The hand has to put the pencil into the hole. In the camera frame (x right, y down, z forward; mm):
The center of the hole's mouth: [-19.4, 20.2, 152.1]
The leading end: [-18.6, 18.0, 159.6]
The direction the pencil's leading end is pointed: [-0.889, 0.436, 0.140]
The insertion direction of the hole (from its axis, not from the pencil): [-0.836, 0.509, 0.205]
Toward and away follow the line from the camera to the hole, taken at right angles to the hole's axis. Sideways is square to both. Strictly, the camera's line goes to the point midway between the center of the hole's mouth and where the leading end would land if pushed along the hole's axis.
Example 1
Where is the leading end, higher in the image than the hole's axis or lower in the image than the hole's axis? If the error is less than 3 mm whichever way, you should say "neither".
neither
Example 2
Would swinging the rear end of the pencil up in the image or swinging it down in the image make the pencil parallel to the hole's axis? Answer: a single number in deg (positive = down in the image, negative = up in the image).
-5
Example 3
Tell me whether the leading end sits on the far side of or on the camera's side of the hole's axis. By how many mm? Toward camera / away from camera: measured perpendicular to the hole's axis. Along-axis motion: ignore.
Far side, 7.7 mm
